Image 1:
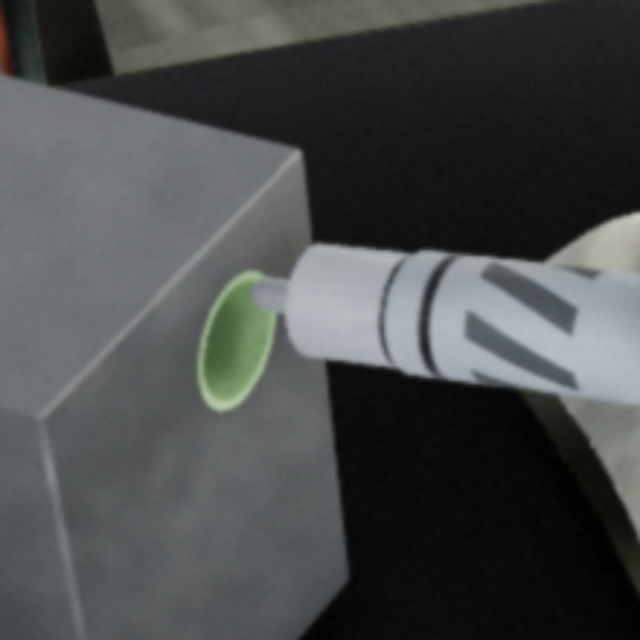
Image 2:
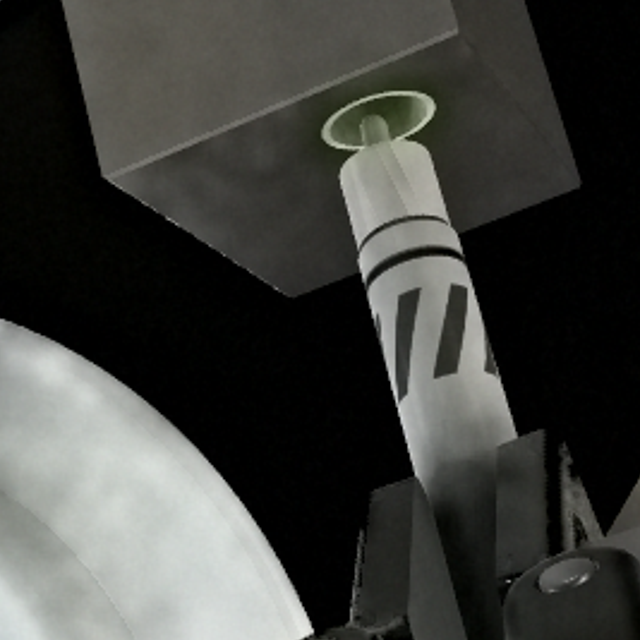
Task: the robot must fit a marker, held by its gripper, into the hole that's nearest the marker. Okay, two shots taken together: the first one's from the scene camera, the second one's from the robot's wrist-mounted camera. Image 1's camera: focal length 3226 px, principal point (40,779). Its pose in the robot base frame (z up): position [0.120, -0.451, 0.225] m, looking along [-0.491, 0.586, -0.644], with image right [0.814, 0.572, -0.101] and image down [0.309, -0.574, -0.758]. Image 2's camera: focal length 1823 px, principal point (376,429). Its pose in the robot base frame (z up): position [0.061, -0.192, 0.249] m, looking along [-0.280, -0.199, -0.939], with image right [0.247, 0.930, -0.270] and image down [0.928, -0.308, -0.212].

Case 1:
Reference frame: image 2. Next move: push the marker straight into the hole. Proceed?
No. Tilt the marker's tail end 8° further from the camera, pivoting on its leading end. Move the marker 0.8 mm to the right and 6.1 mm further from the camera. Then guide it straight in.
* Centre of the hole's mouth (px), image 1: (237,341)
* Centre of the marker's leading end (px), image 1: (252,292)
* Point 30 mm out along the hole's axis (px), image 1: (501,416)
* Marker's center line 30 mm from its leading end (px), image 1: (522,325)
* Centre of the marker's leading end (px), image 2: (370,117)
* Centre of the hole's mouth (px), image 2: (378,121)
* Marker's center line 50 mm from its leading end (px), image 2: (476,493)
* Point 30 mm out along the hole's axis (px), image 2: (441,344)
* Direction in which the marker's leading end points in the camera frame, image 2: [-0.23, -0.88, 0.41]
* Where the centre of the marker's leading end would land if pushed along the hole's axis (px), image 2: (366,101)
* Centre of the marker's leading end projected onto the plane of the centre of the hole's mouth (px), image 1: (234,287)
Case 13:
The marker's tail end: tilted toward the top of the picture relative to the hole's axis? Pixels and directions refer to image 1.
Yes
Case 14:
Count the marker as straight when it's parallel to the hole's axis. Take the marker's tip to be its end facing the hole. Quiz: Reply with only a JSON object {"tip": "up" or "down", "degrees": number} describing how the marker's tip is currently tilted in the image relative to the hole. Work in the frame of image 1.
{"tip": "down", "degrees": 7}
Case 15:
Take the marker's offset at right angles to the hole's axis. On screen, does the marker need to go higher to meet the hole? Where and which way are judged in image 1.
No
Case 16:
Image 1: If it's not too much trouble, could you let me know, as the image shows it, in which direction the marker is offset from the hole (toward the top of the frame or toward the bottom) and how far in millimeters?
Toward the top of the frame, 5.0 mm
